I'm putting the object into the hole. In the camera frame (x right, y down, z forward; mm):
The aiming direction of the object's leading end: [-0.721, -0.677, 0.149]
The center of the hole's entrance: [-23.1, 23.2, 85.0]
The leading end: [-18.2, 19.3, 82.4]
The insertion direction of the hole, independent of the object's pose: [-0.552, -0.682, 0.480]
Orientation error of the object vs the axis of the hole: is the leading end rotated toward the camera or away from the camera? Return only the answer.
Toward

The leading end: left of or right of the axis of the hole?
Right

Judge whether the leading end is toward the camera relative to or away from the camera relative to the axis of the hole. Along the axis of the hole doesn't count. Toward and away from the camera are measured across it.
Toward

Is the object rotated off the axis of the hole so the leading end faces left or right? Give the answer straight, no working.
Left
